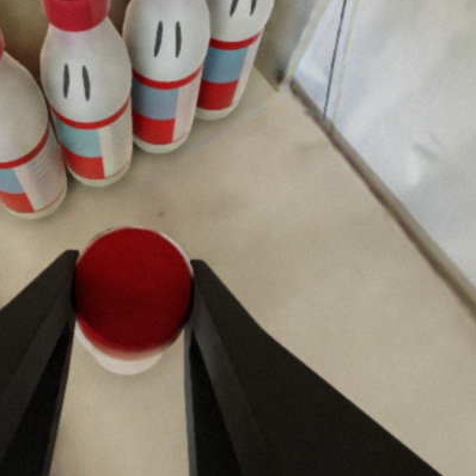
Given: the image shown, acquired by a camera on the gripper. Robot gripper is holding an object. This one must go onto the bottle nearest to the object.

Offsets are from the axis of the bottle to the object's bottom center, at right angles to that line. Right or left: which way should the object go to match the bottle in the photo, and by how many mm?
Left, 3 mm
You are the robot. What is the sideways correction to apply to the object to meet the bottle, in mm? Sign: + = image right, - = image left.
-3 mm
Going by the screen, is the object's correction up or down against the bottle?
The correction is up on the screen.
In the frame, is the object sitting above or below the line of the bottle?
Below
